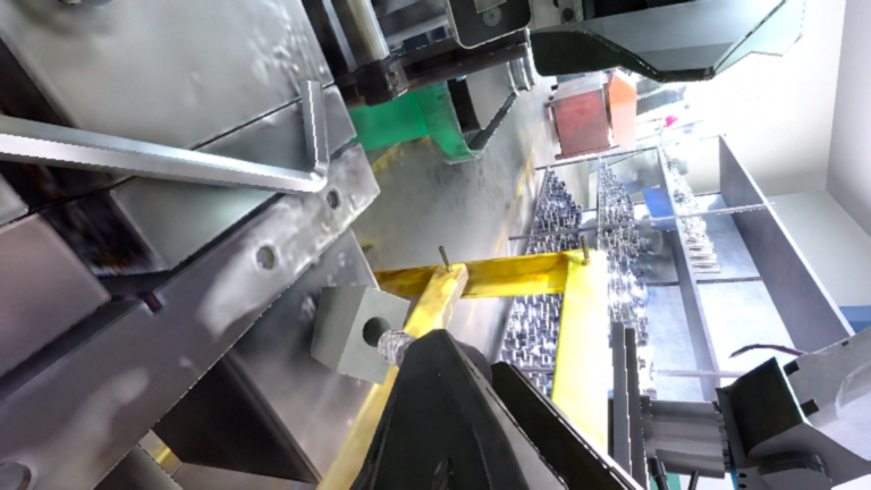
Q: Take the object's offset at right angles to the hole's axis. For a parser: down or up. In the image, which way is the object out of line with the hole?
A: down

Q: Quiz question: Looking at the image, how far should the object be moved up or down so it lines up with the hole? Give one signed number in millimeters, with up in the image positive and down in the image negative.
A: +3 mm

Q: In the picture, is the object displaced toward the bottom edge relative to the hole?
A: Yes

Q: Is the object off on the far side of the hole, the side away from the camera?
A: No

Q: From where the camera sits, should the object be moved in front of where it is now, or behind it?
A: behind

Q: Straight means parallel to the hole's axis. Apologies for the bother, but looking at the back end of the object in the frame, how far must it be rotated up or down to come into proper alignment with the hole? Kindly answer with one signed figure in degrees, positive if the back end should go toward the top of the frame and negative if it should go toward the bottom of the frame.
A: +4°

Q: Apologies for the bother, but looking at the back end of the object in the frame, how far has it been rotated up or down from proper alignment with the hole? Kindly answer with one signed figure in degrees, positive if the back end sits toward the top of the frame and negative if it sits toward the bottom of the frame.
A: -4°
